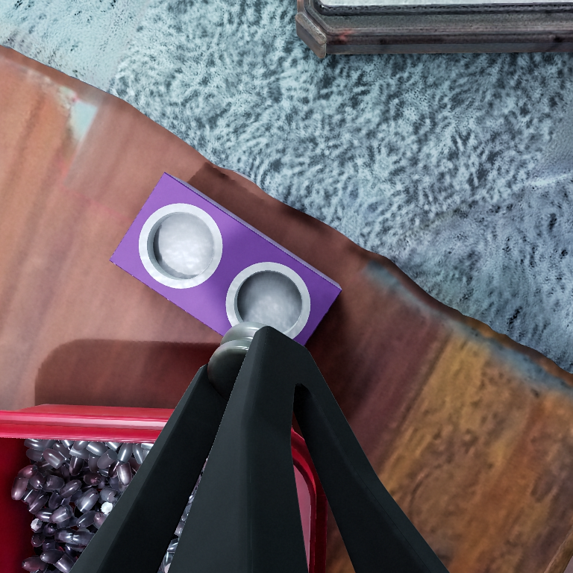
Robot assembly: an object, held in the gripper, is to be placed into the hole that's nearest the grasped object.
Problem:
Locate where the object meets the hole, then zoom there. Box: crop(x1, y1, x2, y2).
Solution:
crop(170, 260, 350, 440)
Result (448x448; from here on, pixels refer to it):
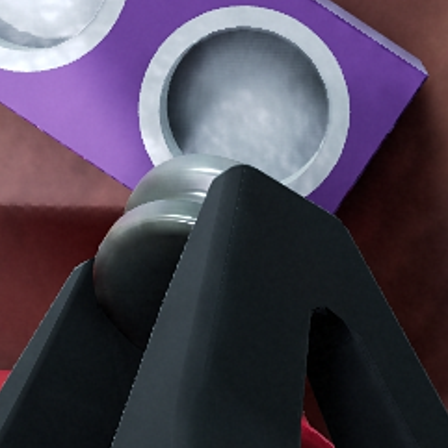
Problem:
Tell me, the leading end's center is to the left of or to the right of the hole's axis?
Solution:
Right
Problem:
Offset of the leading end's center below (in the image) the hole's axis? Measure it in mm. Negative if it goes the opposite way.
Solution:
7
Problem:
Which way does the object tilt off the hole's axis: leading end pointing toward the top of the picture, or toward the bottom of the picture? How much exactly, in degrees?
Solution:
Up, 23 degrees
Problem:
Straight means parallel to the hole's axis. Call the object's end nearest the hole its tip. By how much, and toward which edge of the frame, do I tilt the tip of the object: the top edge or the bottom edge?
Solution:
23° toward the bottom edge
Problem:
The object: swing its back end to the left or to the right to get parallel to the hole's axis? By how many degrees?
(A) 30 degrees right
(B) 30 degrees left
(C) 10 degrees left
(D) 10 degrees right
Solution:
D
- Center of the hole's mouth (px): (243, 111)
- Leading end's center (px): (215, 227)
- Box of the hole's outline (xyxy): [158, 26, 329, 195]
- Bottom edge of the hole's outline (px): (243, 195)
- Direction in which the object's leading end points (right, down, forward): [0.23, -0.46, 0.86]
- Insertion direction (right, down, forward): [0.06, -0.07, 1.00]
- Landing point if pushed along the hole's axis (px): (249, 169)
